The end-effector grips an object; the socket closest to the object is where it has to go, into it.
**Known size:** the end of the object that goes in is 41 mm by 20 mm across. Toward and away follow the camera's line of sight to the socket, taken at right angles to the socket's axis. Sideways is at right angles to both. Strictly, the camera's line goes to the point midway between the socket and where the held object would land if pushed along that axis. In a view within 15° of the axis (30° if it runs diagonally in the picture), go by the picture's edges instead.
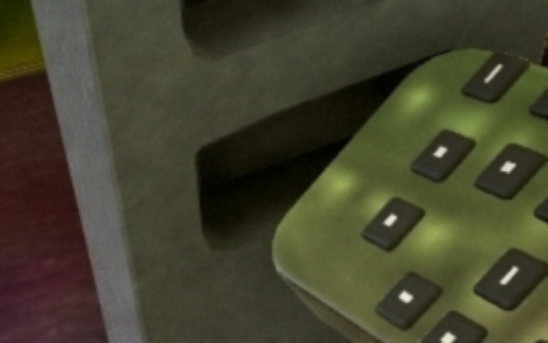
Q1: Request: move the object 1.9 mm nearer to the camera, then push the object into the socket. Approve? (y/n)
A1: No. That move goes the wrong way. Tilt the object's rear end 12° toward the bottom of the picture and 5° nearer to the camera, pivoting on its leading end. Turn it 28° clockwise, as seen from its rear end. Move the object 1.9 mm further from the camera. Then push it straight in.

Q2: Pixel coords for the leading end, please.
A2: (361, 177)

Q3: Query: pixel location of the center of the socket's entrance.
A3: (326, 158)

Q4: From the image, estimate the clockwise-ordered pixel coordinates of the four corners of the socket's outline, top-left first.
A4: (193, 142), (462, 44), (441, 172), (204, 260)

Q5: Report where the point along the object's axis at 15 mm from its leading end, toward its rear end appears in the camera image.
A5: (443, 217)

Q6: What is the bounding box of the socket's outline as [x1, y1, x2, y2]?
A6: [193, 44, 462, 260]

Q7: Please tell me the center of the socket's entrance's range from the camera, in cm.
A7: 14.2 cm

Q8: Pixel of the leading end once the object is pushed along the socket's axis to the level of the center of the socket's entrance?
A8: (326, 146)
